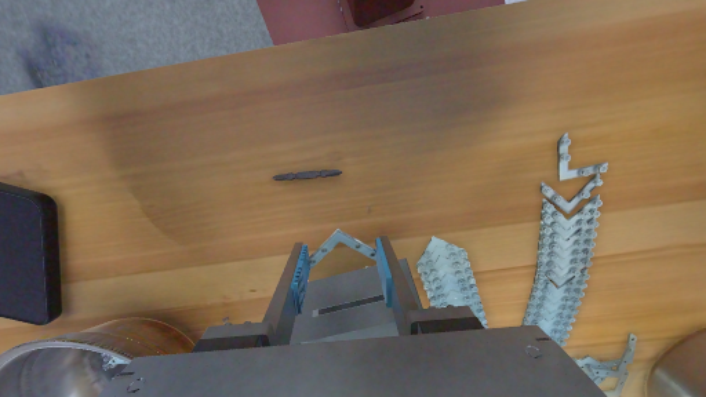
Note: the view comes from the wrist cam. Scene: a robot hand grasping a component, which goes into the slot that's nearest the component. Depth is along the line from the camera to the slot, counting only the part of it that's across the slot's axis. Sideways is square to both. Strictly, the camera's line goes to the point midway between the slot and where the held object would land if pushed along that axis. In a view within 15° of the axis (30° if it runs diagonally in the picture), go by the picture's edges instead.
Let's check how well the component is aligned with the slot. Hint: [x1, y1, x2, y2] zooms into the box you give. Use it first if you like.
[290, 230, 430, 370]
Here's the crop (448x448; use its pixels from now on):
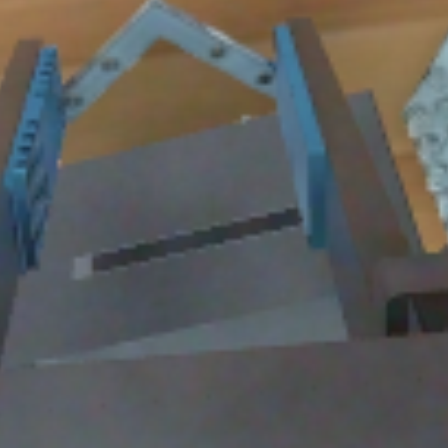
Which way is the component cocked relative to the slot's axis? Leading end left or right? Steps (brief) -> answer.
Leading end at (173, 109)
30 mm back along its center line: (156, 14)
If it were straight, that would be at (133, 23)
The difference has a component of 24.8 px right
At about 4.73 px/mm, that's 24.8 / 4.73 = 5.2 mm
Its rear end leans asin(5.2 / 30) = 10° that way, so its leading end points left
Answer: left
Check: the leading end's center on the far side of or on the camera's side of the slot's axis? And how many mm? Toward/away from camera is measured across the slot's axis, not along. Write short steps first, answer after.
Leading end at (173, 109), slot at (202, 238)
Gap along the axis ≈ 19.9 mm
Pushed straight in, it lands at (195, 158)
Its miss has a component of 73.4 px away from the camera
Scale that way ≈ 3.64 px/mm
Offset = 73.4 / 3.64 = 20.2 mm
Answer: far side, 20.2 mm
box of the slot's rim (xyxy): [90, 202, 318, 274]
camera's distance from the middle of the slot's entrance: 19.7 cm
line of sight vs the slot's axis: 32°
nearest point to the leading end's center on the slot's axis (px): (177, 190)
